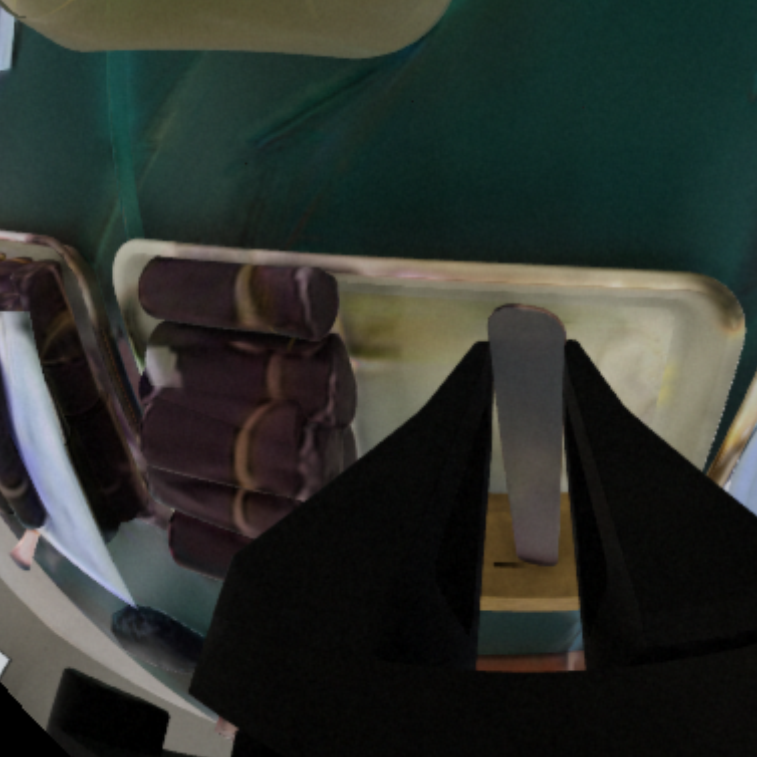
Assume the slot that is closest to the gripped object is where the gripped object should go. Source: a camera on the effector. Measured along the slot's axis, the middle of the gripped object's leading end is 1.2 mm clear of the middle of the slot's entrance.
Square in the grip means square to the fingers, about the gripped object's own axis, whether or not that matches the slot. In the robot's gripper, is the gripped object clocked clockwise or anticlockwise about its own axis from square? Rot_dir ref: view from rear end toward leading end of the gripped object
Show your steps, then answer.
Across its leading end, its midline runs from (524, 561) to (550, 566)
Square in the fingers, that would run from (524, 564) to (551, 563)
So it's rolled about 13° clockwise
So: clockwise

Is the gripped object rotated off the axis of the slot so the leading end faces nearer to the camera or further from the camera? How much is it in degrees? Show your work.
Leading end at (537, 564)
50 mm back along its center line: (535, 517)
If it were straight, that would be at (536, 525)
The difference has a component of 8.0 px further from the camera
At about 2.51 px/mm, that's 8.0 / 2.51 = 3.2 mm
Its rear end leans asin(3.2 / 50) = 4° that way, so its leading end points nearer to the camera
So: 4° nearer

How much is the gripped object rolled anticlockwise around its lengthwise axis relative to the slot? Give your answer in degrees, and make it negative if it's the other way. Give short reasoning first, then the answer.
Across its leading end, its midline runs from (524, 561) to (550, 566)
Matched to the slot, that would run from (524, 564) to (551, 563)
So it's rolled about 12° clockwise
So: -12
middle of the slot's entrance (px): (515, 565)
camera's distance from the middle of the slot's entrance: 22.7 cm
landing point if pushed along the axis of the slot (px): (537, 564)
